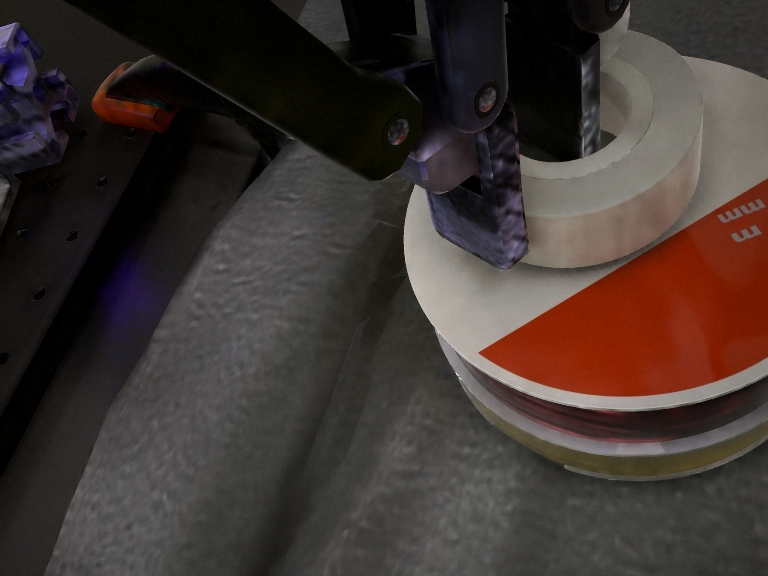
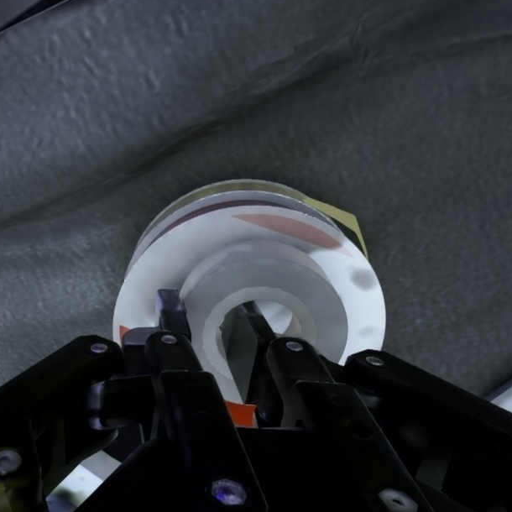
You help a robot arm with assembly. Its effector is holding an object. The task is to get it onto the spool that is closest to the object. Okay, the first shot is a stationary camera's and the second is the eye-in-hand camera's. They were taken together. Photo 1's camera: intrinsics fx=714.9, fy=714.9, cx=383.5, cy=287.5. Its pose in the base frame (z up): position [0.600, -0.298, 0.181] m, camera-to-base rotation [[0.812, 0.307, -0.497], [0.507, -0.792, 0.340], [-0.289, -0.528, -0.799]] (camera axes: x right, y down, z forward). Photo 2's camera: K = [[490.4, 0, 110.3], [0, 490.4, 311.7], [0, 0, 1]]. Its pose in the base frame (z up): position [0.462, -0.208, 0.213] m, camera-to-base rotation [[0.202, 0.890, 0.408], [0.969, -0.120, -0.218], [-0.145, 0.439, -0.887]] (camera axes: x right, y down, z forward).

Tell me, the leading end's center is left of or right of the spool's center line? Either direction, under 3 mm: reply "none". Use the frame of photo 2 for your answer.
Right
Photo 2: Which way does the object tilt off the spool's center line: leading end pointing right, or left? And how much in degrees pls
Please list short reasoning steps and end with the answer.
Leading end at (253, 312)
10 mm back along its center line: (255, 325)
If it were straight, that would be at (256, 325)
The difference has a component of 0.6 px left
At about 3.05 px/mm, that's 0.6 / 3.05 = 0.2 mm
Its rear end leans asin(0.2 / 10) = 1° that way, so its leading end points right
Final answer: Right, 1 deg
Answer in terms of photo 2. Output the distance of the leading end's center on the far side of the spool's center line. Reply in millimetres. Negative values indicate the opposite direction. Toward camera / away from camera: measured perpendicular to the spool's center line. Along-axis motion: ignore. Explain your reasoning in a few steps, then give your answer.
Photo 2: leading end at (253, 312), spool at (242, 337)
Photo 1: leading end at (573, 170), spool at (612, 204)
Let g be the gap along the axis, d the offset away from photo 2's camera, and s the offset to the right in photo 2
s ≈ 5.5 mm
In photo 2 it looks -8.1 mm out along the axis: 0.49 g + 0.87 d - 0.03 s = -8.1
In photo 1 it looks 8.6 mm out along the axis: 0.62 g - 0.25 d + 0.74 s = 8.6
Solving: g = 3.0 mm, d = -10.8 mm
Final answer: -10.8
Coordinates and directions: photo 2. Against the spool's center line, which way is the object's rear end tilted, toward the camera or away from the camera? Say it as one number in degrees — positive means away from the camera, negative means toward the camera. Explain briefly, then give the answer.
Leading end at (253, 312)
10 mm back along its center line: (255, 325)
If it were straight, that would be at (256, 325)
The difference has a component of 0.5 px toward the camera
At about 2.59 px/mm, that's 0.5 / 2.59 = 0.2 mm
Its rear end leans asin(0.2 / 10) = 1° that way, so its leading end points away from the camera
Final answer: -1
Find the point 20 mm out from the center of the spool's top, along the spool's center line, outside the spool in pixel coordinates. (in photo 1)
(609, 143)
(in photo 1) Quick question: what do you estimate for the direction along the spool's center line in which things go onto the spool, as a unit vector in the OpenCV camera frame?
[0.29, 0.53, 0.80]
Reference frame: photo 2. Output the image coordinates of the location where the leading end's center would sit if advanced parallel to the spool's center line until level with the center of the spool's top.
(252, 309)
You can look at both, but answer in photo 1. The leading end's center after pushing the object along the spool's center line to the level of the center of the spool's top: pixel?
(574, 178)
